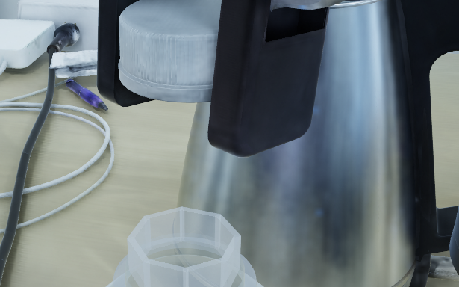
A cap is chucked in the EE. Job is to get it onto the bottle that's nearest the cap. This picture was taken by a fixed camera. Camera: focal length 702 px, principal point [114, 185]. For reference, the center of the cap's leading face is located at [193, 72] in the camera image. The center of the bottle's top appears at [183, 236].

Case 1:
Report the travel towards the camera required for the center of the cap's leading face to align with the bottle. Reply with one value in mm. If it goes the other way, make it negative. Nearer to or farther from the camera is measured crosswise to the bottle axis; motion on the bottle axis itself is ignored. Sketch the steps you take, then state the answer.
Bottom at [193, 72], bottle at [183, 236]
Gap along the axis ≈ 33.3 mm
Pushed straight on, it lands at [194, 217]
Its miss has a component of 19.3 px farther from the camera
Scale that way ≈ 2.66 px/mm
Offset = 19.3 / 2.66 = 7.3 mm
Answer: 7.3
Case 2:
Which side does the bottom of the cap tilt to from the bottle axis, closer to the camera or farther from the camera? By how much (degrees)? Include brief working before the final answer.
Bottom at [193, 72]
10 mm back along its center line: [193, 21]
If it were straight, that would be at [193, 21]
The difference has a component of 0.1 px closer to the camera
At about 1.69 px/mm, that's 0.1 / 1.69 = 0.1 mm
Its back end leans asin(0.1 / 10) = 1° that way, so its bottom points farther from the camera
Answer: Farther, 1 deg
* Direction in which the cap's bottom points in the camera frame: [0.07, 0.86, 0.51]
